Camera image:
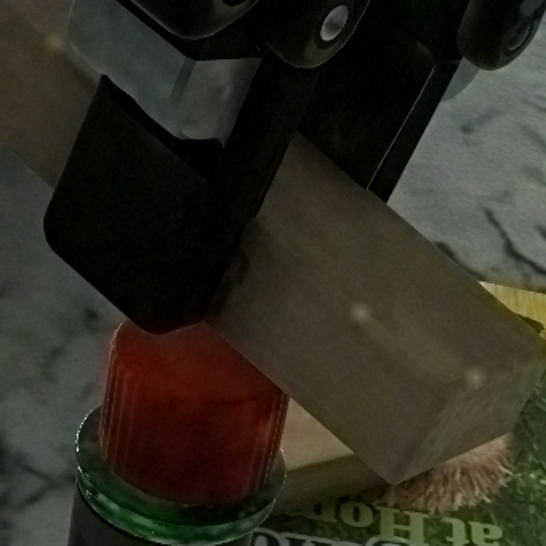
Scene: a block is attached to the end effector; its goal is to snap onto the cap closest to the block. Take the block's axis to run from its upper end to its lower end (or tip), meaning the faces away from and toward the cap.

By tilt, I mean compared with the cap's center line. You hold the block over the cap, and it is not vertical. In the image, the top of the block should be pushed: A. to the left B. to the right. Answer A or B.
A

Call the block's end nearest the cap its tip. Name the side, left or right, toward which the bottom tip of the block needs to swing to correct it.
right

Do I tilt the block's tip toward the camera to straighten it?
No.

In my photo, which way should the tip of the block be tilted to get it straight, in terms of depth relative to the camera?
Away from the camera

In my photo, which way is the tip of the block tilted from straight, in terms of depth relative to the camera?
Toward the camera
